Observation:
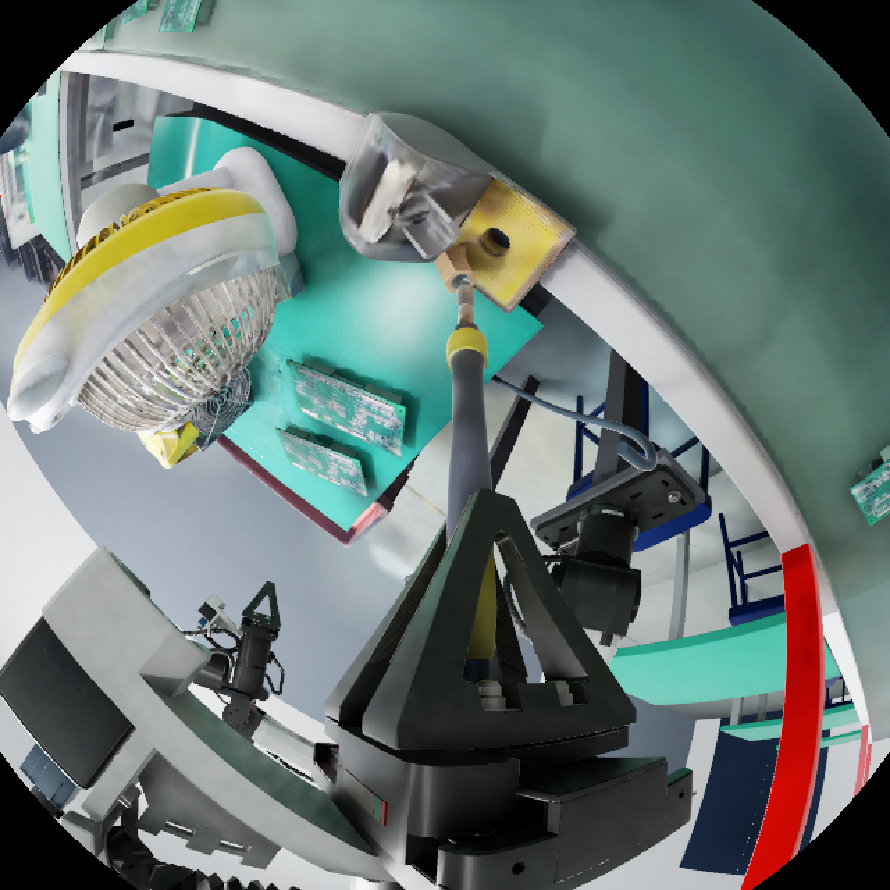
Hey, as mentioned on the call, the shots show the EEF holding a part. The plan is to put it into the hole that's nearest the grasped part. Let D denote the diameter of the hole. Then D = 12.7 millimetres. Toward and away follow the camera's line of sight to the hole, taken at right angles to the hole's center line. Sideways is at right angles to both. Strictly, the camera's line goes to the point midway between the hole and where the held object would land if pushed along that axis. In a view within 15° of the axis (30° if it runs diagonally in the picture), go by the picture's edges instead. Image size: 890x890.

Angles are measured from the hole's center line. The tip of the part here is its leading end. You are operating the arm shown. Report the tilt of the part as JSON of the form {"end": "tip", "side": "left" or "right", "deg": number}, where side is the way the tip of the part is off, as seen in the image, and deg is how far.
{"end": "tip", "side": "right", "deg": 12}

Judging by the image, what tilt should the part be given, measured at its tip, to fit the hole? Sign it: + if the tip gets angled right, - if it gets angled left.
-12°

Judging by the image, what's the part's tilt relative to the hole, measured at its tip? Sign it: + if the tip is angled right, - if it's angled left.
12°

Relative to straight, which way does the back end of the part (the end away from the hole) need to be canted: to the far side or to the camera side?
Far side

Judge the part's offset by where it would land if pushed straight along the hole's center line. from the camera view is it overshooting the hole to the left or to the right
to the right

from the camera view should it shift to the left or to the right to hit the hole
to the left
